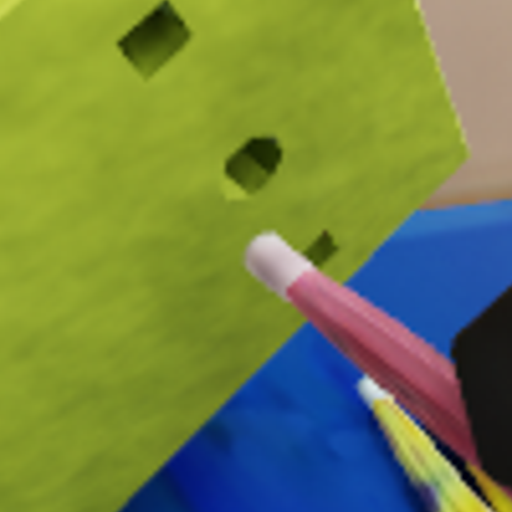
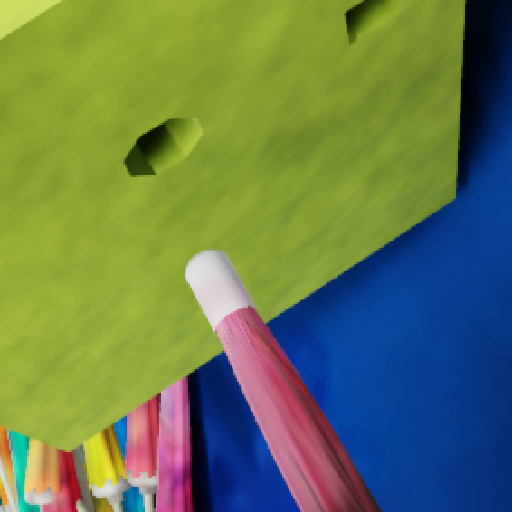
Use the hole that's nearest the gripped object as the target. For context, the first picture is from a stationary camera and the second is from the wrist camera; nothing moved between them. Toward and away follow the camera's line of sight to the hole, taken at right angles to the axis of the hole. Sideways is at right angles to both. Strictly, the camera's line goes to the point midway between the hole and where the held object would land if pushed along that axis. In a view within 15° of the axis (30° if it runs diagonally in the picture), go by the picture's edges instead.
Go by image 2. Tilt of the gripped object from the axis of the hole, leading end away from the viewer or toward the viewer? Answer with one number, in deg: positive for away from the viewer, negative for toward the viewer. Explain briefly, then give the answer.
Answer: If it were straight, the gripped object would be seen about 67° from end-on
It's seen about 65° from end-on
Its tail end leans 67 - 65 = 2° toward the viewer, so its leading end points away from the viewer
So: +2
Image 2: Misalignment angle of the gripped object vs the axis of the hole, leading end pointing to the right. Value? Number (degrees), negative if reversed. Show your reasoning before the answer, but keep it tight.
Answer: Leading end at (201, 257)
20 mm back along its center line: (289, 417)
If it were straight, that would be at (301, 413)
The difference has a component of 12.5 px to the left
At about 10.07 px/mm, that's 12.5 / 10.07 = 1.2 mm
Its tail end leans asin(1.2 / 20) = 3° that way, so its leading end points to the right
So: +3
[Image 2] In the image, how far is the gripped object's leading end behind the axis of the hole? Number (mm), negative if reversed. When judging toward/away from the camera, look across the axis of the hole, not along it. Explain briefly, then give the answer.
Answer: Image 2: leading end at (201, 257), hole at (163, 147)
Image 1: leading end at (255, 247), hole at (251, 168)
Let g be the gap along the axis, d the offset away from image 2's camera, and s the offset to the right in image 2
s ≈ -3.0 mm
In image 2 it looks 12.3 mm out along the axis: 0.87 g + 0.49 d + 0.01 s = 12.3
In image 1 it looks 6.6 mm across the axis (down is positive): 0.99 d + 0.12 s = 6.6
Solving: g = 10.2 mm, d = 7.0 mm
So: +7.0
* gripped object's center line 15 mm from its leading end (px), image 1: (345, 319)
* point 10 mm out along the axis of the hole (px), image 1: (305, 215)
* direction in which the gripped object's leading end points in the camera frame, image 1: [-0.75, -0.55, 0.38]
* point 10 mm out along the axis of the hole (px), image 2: (210, 218)
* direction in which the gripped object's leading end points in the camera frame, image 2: [-0.44, -0.76, 0.48]
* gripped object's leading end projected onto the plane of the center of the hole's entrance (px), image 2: (157, 187)
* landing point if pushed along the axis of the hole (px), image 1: (199, 197)
